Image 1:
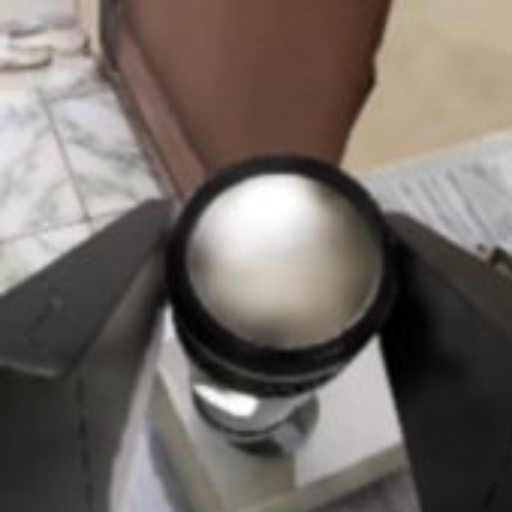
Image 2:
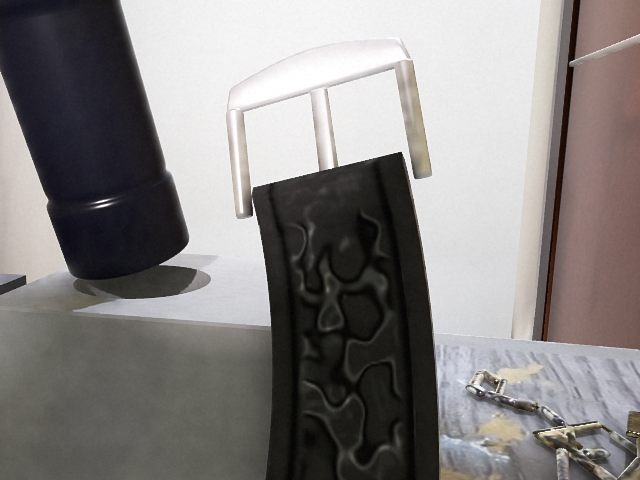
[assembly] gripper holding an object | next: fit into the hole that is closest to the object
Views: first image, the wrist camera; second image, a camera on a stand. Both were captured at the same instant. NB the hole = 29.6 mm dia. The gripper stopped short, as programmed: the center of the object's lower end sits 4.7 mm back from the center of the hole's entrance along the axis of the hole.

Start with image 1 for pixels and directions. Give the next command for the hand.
Swing the object's top 16.0° away from the camera, pivoting on its leading end. Shift the object 7 mm right. Then slide it straight in.

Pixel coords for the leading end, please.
(243, 391)

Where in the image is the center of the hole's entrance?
(265, 406)

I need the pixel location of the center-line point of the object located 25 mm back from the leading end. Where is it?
(249, 373)

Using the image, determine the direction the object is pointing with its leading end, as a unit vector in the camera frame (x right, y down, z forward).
[-0.05, 0.53, 0.85]

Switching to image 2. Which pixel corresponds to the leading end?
(131, 254)

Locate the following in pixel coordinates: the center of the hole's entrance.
(144, 280)

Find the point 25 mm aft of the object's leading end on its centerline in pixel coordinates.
(97, 149)

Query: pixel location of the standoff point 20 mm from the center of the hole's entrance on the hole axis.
(141, 191)

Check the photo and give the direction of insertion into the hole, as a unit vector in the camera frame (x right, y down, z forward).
[-0.03, 0.98, 0.19]

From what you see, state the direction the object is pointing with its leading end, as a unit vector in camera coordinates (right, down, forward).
[0.18, 0.91, 0.37]

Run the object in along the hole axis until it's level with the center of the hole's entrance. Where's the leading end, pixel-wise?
(131, 274)

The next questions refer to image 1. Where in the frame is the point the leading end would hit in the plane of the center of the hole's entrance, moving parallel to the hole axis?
(241, 398)

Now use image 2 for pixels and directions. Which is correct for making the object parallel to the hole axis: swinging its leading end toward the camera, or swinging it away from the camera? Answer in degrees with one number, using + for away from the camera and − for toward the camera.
-7.2

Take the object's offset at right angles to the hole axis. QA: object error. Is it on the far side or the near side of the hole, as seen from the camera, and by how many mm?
Far side, 6 mm
